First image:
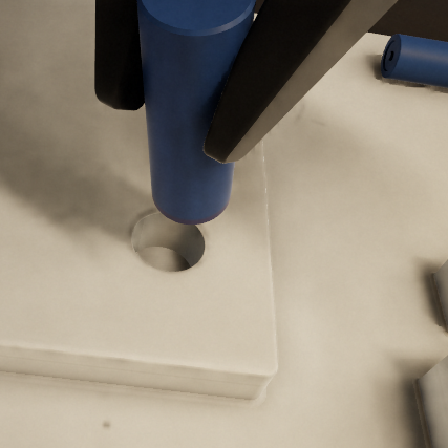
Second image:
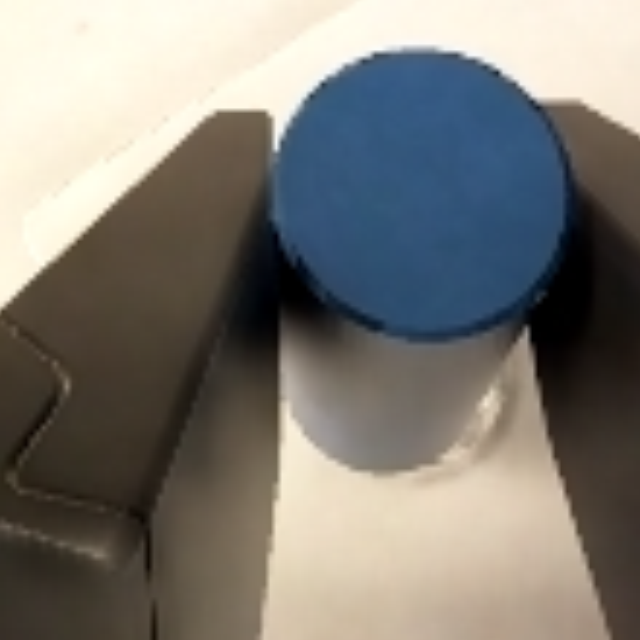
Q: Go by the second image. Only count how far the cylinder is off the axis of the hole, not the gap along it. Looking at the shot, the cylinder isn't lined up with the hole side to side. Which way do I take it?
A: Right

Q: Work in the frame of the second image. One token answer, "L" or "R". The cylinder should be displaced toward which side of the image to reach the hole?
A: R

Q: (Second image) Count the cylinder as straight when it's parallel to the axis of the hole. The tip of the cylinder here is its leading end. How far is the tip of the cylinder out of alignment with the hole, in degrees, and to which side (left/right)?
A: 4 degrees, left

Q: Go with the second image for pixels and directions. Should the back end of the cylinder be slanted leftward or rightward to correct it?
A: It should be slanted leftward.

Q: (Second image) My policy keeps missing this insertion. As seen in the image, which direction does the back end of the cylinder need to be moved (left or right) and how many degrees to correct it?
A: Left, 4 degrees

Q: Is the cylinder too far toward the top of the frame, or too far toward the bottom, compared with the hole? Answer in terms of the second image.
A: Too far toward the top

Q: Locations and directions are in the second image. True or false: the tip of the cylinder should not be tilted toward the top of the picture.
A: False

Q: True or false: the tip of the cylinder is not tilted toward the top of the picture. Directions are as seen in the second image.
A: True
